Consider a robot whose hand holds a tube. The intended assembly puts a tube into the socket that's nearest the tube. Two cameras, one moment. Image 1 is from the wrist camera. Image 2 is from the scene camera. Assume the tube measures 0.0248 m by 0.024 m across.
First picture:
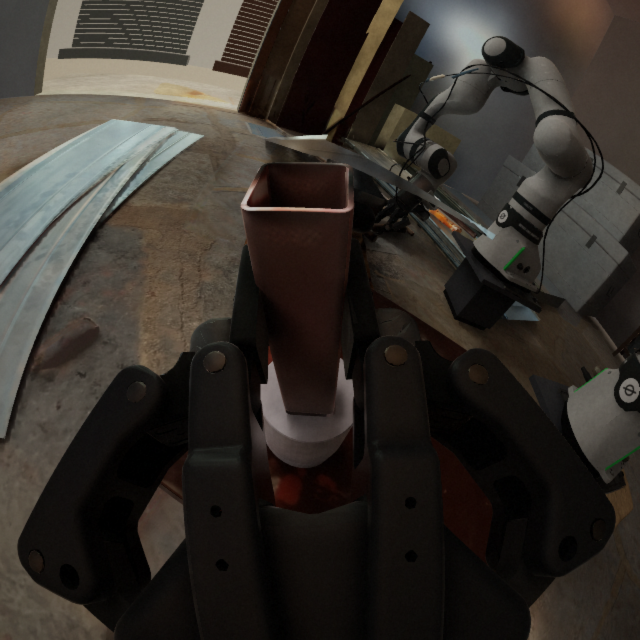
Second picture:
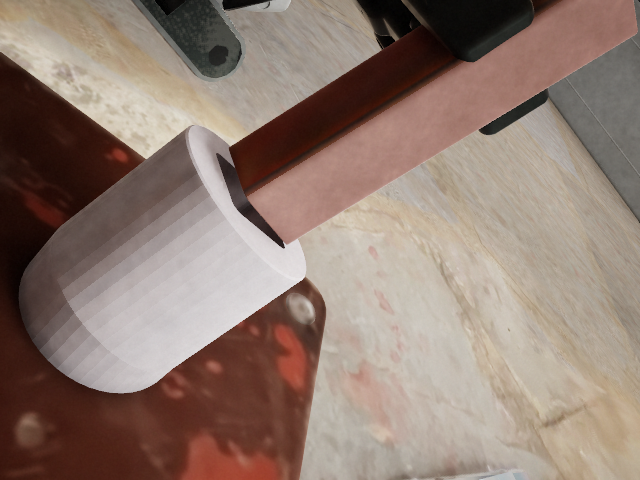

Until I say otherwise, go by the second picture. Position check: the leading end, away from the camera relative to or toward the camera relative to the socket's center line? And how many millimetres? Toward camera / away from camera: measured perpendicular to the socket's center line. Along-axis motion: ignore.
0.0 mm

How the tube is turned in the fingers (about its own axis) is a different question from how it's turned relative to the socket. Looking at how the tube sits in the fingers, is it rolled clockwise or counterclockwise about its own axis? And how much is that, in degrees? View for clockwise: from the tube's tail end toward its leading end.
Clockwise, 8°

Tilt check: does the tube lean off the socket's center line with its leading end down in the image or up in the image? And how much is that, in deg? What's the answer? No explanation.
Up, 4°

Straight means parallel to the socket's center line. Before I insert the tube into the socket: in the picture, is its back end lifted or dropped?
Dropped

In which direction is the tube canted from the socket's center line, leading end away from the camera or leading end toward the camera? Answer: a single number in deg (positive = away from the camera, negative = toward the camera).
-4

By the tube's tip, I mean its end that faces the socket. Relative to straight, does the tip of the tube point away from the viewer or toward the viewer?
toward

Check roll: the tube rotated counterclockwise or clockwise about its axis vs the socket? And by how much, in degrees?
Clockwise, 3°
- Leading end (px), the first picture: [310, 389]
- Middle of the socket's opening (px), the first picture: [310, 392]
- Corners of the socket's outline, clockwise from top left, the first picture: [287, 368], [335, 371], [335, 417], [284, 414]
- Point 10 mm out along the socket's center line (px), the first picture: [312, 383]
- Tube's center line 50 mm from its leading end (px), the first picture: [307, 330]
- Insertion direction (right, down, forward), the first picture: [-0.10, 0.61, 0.78]
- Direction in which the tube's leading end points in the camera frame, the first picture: [0.00, 0.61, 0.79]
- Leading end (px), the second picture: [257, 196]
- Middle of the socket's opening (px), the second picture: [250, 200]
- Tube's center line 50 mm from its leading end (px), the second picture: [412, 100]
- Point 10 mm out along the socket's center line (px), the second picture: [278, 180]
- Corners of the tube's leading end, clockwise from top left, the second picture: [226, 143], [268, 195], [289, 249], [244, 197]
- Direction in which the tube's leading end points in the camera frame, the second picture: [-0.85, 0.51, 0.13]
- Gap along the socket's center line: 2.4 mm
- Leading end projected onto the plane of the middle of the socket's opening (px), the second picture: [251, 201]
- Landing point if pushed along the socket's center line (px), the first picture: [310, 391]

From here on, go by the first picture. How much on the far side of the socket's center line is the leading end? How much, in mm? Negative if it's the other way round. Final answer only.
0.0
